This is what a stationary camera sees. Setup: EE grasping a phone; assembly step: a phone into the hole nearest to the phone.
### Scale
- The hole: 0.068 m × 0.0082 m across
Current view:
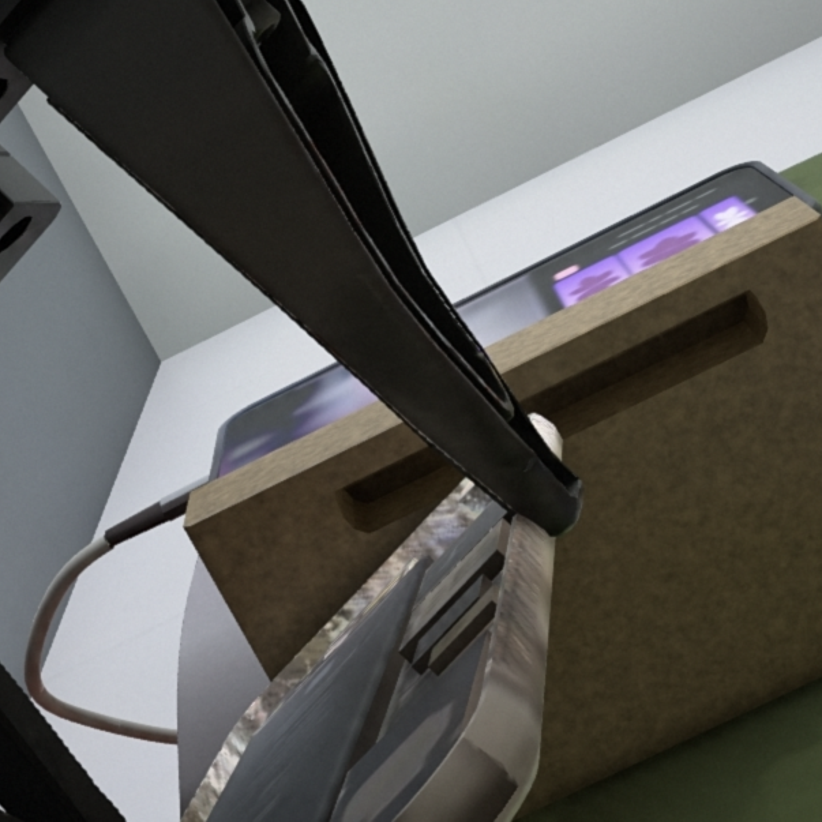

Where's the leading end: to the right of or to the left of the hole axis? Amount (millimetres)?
Left, 26.6 mm

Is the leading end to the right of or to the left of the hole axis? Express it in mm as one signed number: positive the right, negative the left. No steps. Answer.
-26.6

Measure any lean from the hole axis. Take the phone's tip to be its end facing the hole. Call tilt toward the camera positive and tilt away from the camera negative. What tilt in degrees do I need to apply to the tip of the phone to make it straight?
+9°

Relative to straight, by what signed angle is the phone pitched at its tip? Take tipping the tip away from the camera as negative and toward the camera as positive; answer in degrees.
-9°

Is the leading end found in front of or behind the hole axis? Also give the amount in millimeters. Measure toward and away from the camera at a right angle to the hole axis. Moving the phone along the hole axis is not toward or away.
Behind, 18.2 mm

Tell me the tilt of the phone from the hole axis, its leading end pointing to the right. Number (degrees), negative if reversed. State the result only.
6

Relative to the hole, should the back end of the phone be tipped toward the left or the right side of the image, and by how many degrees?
Toward the right side, 6 degrees

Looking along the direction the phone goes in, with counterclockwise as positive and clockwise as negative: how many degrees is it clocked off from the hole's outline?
21°
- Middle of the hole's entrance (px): (551, 415)
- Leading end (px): (400, 575)
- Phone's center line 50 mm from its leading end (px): (357, 685)
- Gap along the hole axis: 2.2 mm
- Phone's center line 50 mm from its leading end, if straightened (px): (415, 735)
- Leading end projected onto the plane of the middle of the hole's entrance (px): (399, 569)
